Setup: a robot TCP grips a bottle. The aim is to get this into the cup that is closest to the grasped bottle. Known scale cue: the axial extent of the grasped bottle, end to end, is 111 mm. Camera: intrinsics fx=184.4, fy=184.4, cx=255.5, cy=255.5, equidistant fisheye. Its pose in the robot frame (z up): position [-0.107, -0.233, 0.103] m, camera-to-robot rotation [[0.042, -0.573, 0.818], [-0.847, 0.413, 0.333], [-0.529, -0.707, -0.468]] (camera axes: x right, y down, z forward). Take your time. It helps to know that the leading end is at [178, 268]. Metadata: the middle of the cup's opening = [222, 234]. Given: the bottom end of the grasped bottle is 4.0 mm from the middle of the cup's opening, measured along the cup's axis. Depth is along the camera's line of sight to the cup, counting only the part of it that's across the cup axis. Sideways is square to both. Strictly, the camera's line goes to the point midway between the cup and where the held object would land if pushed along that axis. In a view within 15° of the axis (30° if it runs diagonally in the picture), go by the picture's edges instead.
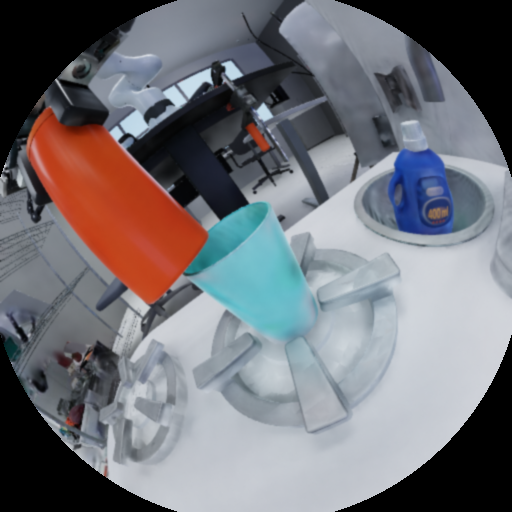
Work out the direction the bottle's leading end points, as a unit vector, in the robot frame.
[-0.06, -0.15, -0.99]
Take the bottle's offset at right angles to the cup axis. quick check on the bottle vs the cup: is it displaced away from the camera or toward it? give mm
toward the camera, 8 mm
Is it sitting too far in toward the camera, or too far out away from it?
Too far in toward the camera
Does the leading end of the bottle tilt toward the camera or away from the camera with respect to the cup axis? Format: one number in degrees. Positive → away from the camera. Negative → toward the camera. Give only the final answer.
-8
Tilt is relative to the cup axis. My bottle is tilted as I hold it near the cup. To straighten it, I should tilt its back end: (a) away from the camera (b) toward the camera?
b
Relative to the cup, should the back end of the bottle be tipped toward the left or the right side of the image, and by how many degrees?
Toward the right side, 5 degrees
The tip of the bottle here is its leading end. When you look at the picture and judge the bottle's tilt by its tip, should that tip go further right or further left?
The tip should go further left.
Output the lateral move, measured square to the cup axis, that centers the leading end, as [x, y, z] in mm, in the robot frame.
[20.1, -13.9, 0.0]
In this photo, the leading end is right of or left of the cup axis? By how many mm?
Left, 23 mm
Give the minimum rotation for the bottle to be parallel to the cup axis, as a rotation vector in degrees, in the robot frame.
[9, -3, 0]
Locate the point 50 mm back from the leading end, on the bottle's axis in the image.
[95, 181]
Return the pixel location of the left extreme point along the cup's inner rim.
[182, 269]
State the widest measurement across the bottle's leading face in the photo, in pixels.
93 px
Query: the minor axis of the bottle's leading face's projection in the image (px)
11 px
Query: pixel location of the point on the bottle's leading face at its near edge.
[176, 281]
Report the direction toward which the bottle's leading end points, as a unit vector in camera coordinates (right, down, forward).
[0.65, 0.67, 0.36]
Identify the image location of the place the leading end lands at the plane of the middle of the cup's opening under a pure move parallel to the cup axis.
[185, 275]
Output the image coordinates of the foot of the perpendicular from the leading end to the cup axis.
[216, 227]
